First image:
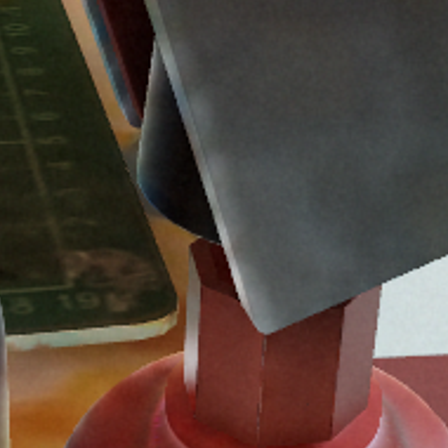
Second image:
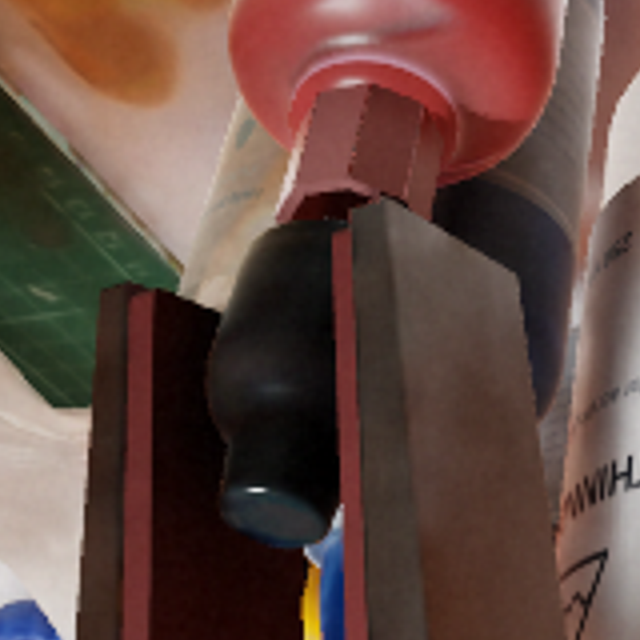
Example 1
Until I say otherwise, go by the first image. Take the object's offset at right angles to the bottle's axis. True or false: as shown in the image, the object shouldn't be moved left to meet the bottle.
True
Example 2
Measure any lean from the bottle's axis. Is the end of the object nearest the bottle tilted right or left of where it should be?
left
